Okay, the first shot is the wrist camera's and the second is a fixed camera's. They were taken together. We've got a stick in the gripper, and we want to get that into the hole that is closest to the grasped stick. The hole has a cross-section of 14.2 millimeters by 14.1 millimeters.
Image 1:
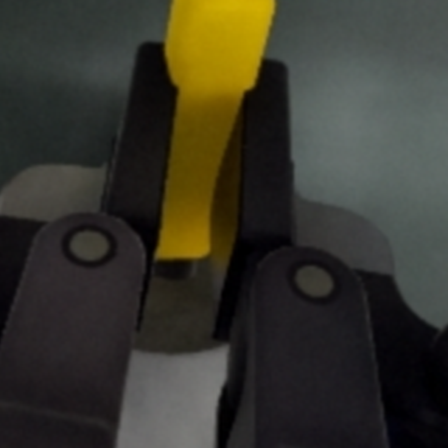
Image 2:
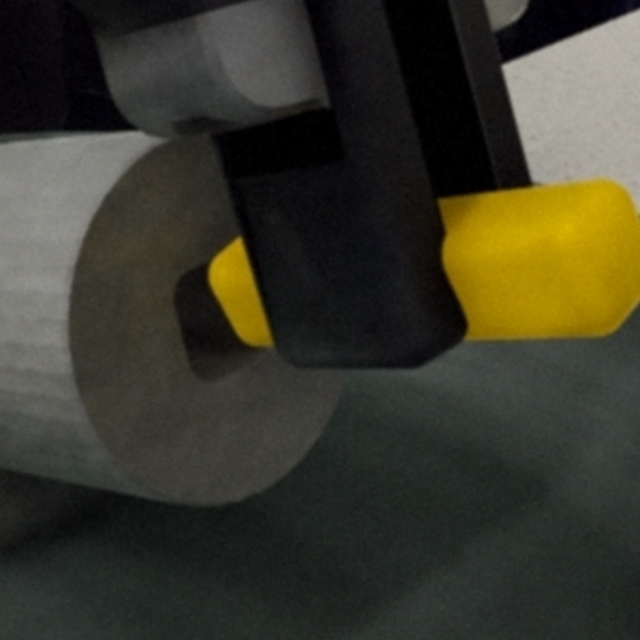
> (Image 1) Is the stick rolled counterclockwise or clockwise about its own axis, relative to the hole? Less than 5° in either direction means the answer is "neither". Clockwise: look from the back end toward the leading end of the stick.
Counterclockwise
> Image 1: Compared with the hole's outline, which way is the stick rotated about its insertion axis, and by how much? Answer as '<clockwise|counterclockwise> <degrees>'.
counterclockwise 14
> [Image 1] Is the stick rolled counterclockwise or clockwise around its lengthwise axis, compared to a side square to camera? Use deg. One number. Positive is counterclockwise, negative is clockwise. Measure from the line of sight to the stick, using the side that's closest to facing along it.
18
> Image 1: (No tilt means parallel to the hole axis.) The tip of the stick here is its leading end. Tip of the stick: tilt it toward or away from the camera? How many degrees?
Toward, 4°
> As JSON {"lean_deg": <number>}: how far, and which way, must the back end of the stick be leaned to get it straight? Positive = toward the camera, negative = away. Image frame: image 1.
{"lean_deg": -4}
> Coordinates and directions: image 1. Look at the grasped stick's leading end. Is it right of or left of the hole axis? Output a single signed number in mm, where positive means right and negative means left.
2.0
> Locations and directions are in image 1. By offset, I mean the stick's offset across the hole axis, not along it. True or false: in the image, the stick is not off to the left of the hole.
True
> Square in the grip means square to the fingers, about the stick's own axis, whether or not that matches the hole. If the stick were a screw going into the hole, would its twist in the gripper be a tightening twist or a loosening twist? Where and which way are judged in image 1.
It would be a loosening twist of 14 degrees.
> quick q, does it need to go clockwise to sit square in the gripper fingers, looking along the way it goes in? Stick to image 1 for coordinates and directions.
yes
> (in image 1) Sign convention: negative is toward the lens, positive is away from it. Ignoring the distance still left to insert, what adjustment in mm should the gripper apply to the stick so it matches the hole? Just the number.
4.8
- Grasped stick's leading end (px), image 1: (172, 237)
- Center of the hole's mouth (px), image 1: (159, 247)
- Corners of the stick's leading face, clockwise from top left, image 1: (136, 212), (199, 211), (211, 263), (143, 265)
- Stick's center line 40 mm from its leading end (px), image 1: (213, 48)
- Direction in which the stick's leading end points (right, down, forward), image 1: [-0.15, 0.80, 0.58]
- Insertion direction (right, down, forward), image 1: [-0.15, 0.84, 0.52]
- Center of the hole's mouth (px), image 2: (225, 315)
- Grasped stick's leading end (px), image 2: (247, 284)
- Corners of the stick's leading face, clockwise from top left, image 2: (193, 270), (255, 217), (298, 297), (238, 352)
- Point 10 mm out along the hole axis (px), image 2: (281, 318)
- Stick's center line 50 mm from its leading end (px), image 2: (599, 256)
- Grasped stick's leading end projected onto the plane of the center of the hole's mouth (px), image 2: (205, 282)
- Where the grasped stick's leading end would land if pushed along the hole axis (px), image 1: (166, 269)
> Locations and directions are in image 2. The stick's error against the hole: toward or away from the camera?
Toward
